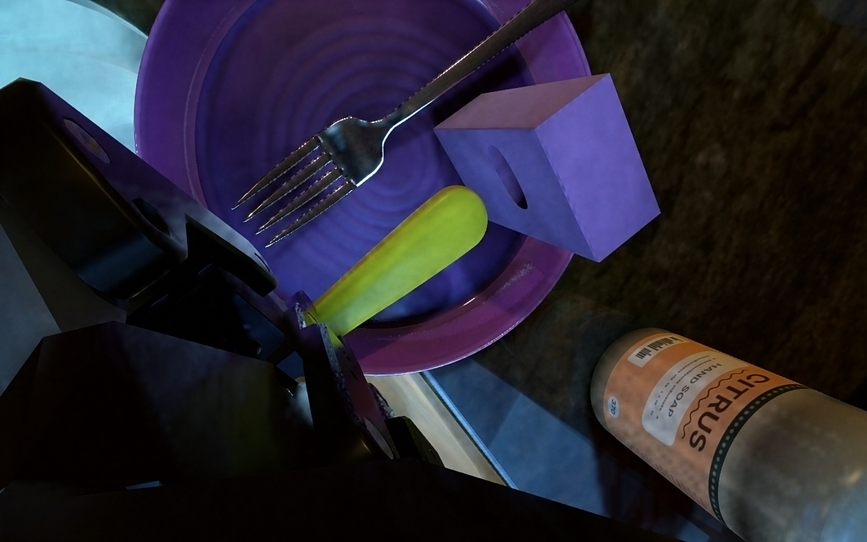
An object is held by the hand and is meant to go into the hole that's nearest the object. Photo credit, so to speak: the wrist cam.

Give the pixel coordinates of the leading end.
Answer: (481, 200)
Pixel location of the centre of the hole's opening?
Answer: (507, 178)
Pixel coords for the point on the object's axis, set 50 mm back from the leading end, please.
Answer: (364, 290)
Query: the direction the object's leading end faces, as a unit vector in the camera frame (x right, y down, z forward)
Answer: [0.78, -0.61, 0.11]
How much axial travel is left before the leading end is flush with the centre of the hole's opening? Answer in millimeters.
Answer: 14.2 mm
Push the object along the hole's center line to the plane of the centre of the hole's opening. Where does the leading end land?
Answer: (513, 176)
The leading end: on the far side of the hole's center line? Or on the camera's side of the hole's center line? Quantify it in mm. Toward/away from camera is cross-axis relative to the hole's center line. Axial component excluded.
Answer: camera's side, 5.3 mm
